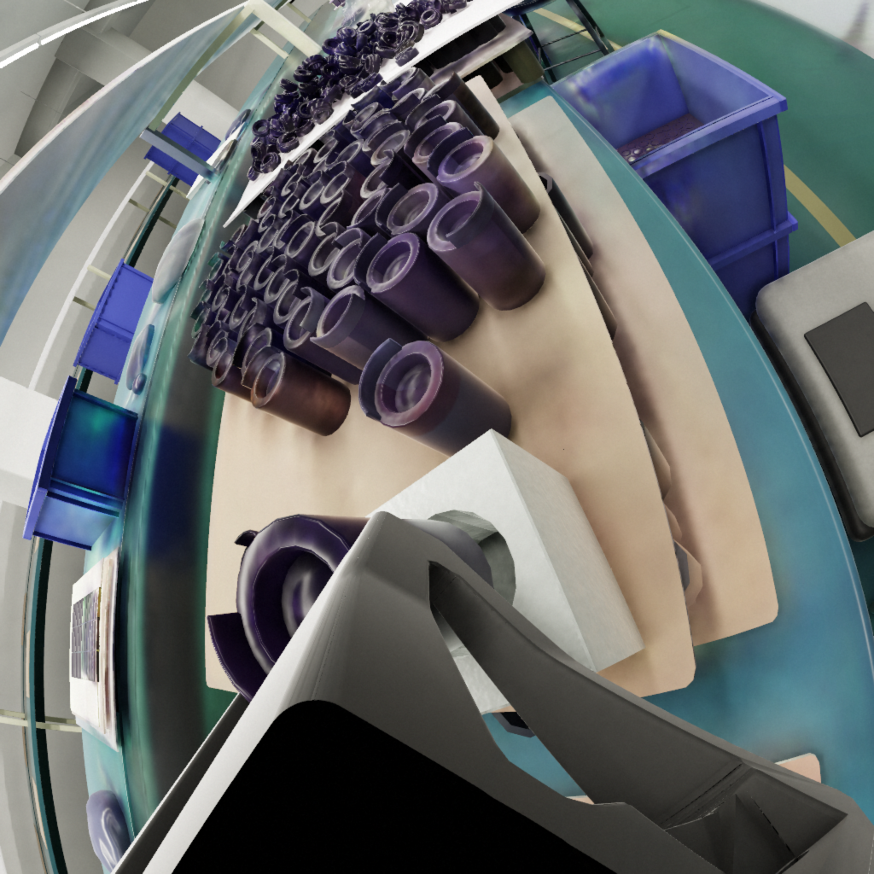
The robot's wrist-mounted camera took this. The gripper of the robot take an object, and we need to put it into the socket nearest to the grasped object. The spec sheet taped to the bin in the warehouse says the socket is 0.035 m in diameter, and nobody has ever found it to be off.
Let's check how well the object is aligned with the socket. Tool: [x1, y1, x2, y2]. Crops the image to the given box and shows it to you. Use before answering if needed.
[30, 354, 550, 874]
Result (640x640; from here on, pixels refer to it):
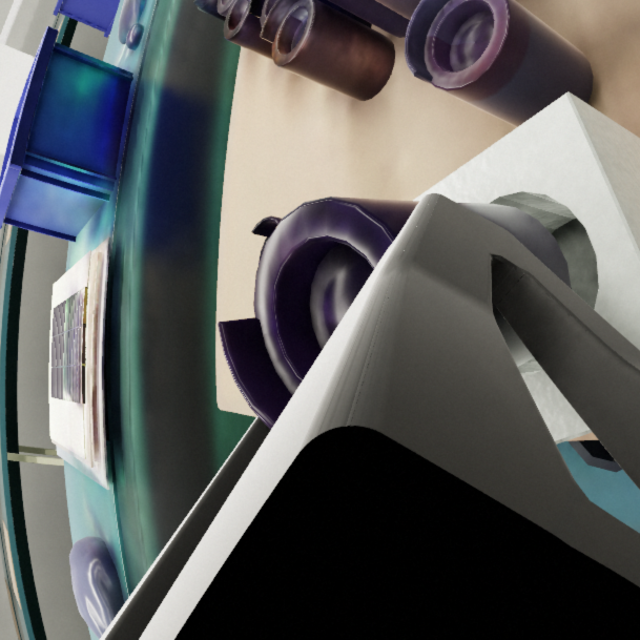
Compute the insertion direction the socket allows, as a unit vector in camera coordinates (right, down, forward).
[0.60, 0.31, 0.74]
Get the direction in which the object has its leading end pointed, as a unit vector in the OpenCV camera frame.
[0.46, 0.17, 0.87]
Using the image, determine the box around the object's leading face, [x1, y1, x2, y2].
[426, 204, 572, 364]
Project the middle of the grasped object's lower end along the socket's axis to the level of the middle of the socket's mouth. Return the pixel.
(506, 286)
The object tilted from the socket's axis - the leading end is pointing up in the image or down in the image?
up
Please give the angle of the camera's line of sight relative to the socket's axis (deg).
36°
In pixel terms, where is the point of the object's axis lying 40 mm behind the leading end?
(344, 318)
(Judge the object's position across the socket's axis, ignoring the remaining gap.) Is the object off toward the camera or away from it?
away
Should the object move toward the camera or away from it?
toward
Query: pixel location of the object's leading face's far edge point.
(425, 279)
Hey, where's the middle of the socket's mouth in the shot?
(514, 282)
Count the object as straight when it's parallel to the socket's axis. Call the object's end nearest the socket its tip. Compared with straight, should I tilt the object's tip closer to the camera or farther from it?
Closer to the camera.
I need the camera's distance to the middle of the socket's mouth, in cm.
10.7 cm
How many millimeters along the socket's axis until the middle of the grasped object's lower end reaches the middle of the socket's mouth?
3.8 mm
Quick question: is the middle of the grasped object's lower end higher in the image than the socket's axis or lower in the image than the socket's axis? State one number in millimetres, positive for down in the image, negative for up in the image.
0.9
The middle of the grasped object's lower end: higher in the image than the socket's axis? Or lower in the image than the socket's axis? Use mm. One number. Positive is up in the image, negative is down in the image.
-0.9
